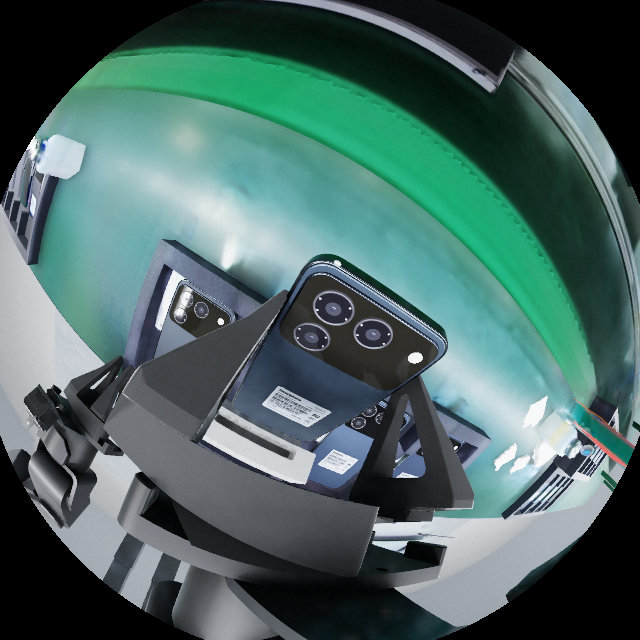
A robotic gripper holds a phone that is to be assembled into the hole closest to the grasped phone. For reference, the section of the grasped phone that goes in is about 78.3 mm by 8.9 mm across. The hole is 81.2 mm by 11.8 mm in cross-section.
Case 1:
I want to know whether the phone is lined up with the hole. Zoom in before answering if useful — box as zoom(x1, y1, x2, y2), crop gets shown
zoom(150, 230, 430, 510)
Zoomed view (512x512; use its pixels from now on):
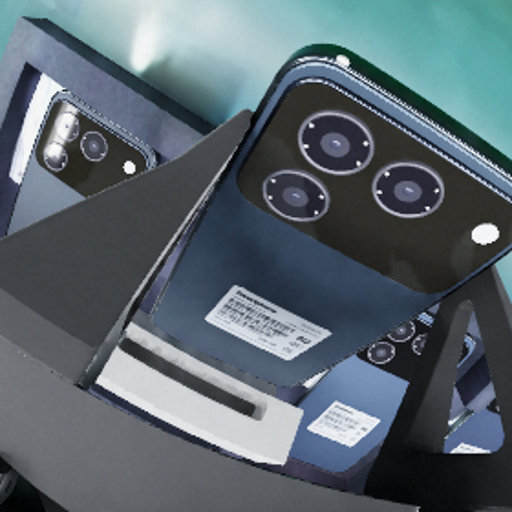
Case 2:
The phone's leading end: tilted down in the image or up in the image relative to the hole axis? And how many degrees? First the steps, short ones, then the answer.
Leading end at (221, 354)
50 mm back along its center line: (259, 319)
If it were straight, that would be at (256, 332)
The difference has a component of 13.7 px up in the image
At about 2.41 px/mm, that's 13.7 / 2.41 = 5.7 mm
Its tail end leans asin(5.7 / 50) = 7° that way, so its leading end points down in the image
Answer: Down, 7 degrees
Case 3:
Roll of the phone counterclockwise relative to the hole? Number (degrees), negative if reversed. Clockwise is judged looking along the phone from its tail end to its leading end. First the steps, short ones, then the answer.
Across its leading end, its midline runs from (161, 324) to (279, 380)
Matched to the hole, that would run from (162, 322) to (278, 382)
So it's rolled about 2° counterclockwise
Answer: 2
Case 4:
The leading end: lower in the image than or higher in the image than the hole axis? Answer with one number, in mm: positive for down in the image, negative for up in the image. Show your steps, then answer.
Leading end at (221, 354), hole at (194, 378)
Gap along the axis ≈ 10.0 mm
Pushed straight in, it lands at (215, 357)
Its miss has a component of 24.0 px up in the image
Scale that way ≈ 1.9 px/mm
Offset = 24.0 / 1.9 = 12.6 mm
Answer: -12.6
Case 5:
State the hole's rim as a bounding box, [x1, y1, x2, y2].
[116, 327, 269, 422]
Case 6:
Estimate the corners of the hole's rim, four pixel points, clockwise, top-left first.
(127, 327), (269, 402), (261, 422), (116, 347)
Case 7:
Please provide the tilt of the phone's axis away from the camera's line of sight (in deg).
24 degrees
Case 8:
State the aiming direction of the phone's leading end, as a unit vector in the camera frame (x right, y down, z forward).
[-0.46, 0.63, 0.62]
